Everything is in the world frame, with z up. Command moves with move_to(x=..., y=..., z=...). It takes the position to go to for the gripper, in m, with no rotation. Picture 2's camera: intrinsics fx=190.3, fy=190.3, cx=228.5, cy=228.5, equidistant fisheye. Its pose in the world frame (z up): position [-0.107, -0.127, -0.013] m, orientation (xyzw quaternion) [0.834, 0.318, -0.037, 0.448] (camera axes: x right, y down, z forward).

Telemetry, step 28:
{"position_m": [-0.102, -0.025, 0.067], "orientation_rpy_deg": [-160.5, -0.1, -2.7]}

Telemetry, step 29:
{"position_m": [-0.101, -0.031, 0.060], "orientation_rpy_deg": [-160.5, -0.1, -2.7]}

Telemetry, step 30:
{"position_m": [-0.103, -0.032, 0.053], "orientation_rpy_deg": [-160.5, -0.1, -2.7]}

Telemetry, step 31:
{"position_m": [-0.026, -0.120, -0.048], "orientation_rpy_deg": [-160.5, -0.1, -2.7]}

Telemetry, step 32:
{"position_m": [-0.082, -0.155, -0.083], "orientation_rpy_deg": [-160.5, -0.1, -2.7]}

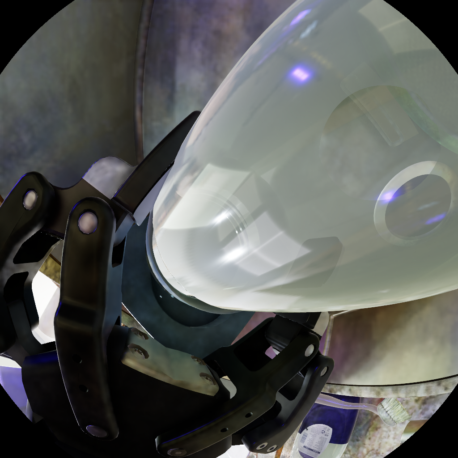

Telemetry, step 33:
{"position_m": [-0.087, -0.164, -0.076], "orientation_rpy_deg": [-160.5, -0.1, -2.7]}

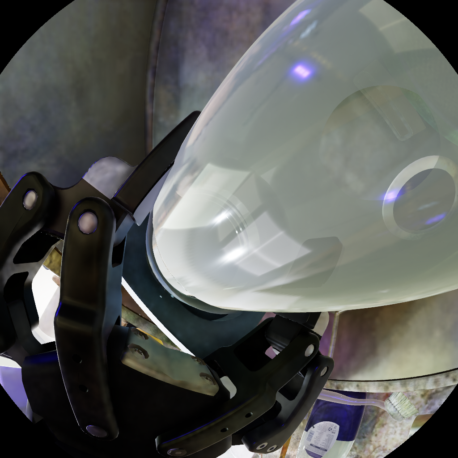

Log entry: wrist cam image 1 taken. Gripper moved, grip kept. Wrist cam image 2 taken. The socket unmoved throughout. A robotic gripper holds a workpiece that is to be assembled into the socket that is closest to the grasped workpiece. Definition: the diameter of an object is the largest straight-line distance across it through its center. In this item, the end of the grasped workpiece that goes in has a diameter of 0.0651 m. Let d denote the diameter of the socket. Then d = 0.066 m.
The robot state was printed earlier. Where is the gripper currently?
[-0.087, -0.164, -0.076]

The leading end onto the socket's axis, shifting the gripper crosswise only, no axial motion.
move_to(x=-0.069, y=-0.164, z=-0.075)
